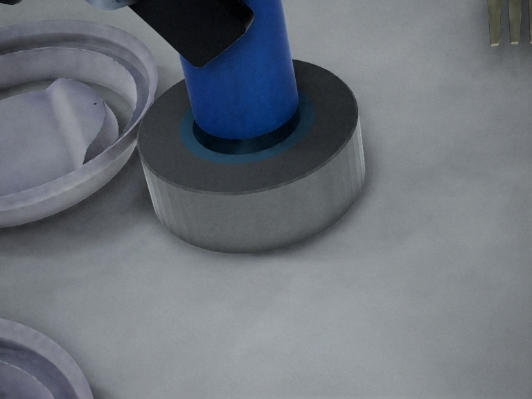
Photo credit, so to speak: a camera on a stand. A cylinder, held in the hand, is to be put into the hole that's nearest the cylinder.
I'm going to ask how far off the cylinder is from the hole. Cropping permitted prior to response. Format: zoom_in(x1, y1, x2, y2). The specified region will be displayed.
zoom_in(90, 0, 310, 220)
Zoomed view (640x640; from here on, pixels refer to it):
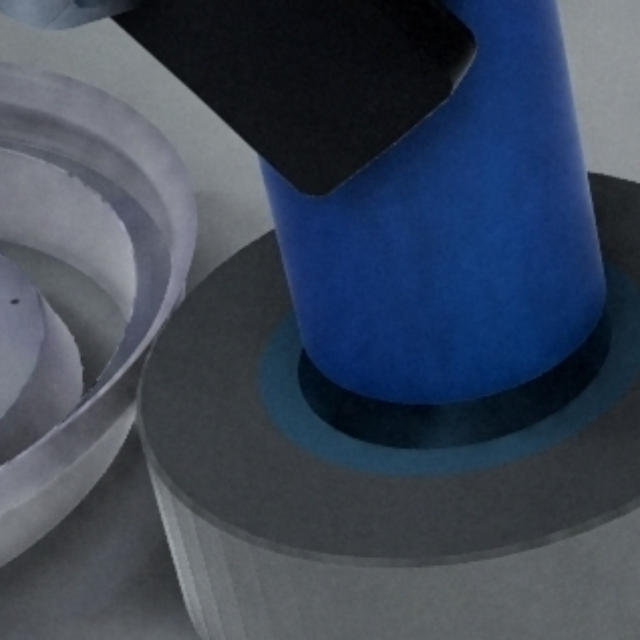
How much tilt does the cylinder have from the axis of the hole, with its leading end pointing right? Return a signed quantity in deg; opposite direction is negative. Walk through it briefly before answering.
Leading end at (454, 311)
10 mm back along its center line: (437, 226)
If it were straight, that would be at (437, 227)
The difference has a component of 0.1 px left
At about 10.57 px/mm, that's 0.1 / 10.57 = 0.0 mm
Its top leans asin(0.0 / 10) = 0° that way
Answer: 0
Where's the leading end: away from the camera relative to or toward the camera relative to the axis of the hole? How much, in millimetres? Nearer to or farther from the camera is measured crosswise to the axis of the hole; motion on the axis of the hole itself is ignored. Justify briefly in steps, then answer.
Leading end at (454, 311), hole at (454, 349)
Gap along the axis ≈ 2.2 mm
Pushed straight in, it lands at (457, 330)
Its miss has a component of 18.1 px away from the camera
Scale that way ≈ 6.12 px/mm
Offset = 18.1 / 6.12 = 3.0 mm
Answer: away, 3.0 mm
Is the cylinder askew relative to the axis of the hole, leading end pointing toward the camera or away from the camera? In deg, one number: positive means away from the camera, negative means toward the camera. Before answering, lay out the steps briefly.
Leading end at (454, 311)
10 mm back along its center line: (437, 226)
If it were straight, that would be at (437, 227)
The difference has a component of 0.5 px away from the camera
At about 5.97 px/mm, that's 0.5 / 5.97 = 0.1 mm
Its top leans asin(0.1 / 10) = 1° that way, so its leading end points toward the camera
Answer: -1
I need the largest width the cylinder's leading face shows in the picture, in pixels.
307 px
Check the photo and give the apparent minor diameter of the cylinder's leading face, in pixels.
177 px
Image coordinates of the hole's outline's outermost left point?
(298, 379)
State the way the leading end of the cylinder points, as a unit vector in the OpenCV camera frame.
[0.15, 0.76, 0.64]
